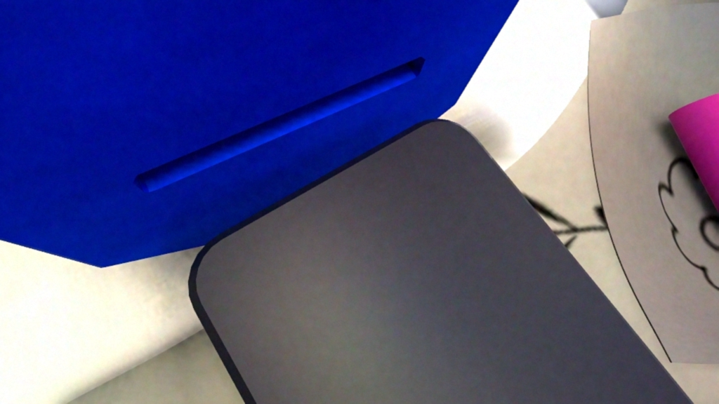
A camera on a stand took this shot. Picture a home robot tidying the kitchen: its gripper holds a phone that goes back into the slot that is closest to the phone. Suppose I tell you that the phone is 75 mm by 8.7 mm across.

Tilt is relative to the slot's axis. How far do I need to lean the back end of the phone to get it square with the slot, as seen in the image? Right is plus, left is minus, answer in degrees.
-5°
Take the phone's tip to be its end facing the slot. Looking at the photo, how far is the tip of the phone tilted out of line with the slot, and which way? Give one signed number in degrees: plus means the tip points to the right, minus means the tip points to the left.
-5°
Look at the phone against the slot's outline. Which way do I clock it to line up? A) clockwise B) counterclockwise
B
